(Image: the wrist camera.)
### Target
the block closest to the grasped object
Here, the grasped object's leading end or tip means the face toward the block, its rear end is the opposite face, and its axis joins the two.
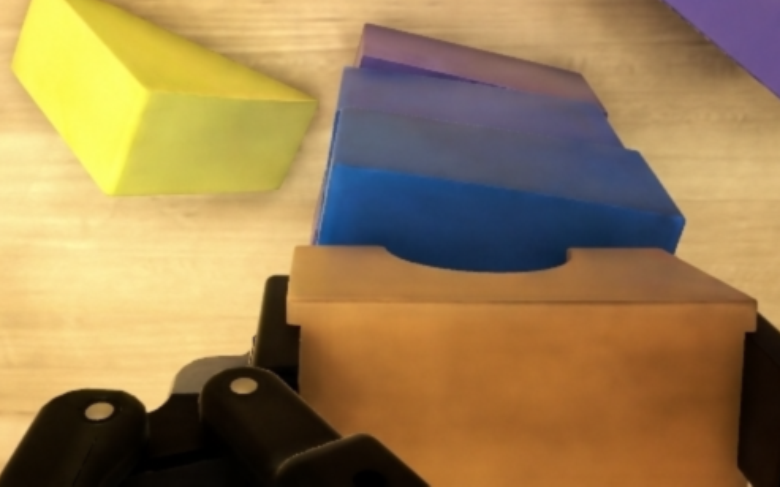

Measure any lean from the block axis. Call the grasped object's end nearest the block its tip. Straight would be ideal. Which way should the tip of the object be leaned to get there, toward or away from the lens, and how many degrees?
Toward the lens, 15.0°

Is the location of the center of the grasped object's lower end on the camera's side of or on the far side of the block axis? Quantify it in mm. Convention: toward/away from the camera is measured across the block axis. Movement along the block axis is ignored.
camera's side, 11.6 mm

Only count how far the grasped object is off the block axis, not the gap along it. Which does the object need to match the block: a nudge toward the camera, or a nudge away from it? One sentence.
It needs a nudge away from the camera.

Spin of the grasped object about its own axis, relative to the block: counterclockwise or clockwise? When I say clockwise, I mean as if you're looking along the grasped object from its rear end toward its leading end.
counterclockwise

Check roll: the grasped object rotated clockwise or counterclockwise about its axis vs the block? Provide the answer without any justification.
counterclockwise
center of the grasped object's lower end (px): (474,333)
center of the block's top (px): (471,333)
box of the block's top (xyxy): [284, 160, 691, 481]
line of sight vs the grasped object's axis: 21.7 degrees
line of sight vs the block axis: 35.5 degrees
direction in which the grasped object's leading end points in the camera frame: [0.01, -0.14, 0.99]
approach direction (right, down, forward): [0.08, -0.41, 0.91]
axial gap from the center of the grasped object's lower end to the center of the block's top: 16.6 mm
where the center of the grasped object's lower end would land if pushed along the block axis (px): (466,290)
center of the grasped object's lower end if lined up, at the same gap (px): (479,379)
